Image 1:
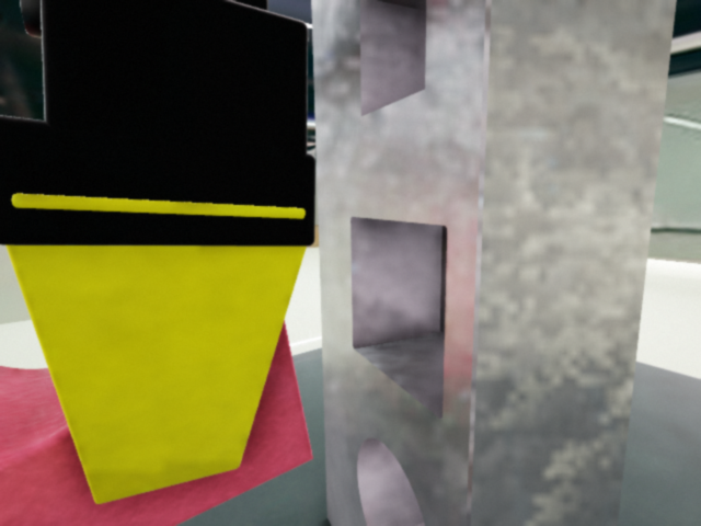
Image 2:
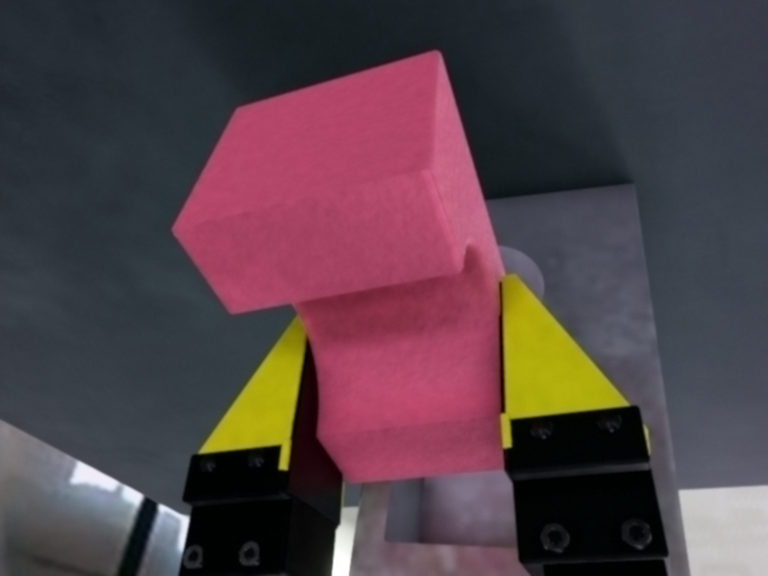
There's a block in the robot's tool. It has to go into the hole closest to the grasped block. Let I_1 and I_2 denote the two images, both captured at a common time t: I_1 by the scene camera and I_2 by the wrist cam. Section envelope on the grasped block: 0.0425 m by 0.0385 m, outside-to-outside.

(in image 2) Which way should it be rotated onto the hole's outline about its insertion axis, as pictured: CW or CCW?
CW
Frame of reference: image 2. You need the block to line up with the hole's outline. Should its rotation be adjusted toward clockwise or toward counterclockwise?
It should be adjusted toward clockwise.
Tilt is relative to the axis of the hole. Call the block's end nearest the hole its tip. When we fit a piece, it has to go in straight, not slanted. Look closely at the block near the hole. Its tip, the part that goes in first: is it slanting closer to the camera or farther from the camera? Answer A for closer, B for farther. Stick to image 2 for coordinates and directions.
A
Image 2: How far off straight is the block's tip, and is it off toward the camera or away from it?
8.3°, toward the camera
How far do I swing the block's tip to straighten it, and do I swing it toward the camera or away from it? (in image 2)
8.3°, away from the camera
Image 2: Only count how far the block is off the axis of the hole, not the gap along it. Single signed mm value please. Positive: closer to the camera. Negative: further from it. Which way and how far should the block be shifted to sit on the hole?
2.8
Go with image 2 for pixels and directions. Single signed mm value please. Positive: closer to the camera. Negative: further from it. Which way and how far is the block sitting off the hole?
-2.8
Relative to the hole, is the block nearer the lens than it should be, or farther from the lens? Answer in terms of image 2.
Farther
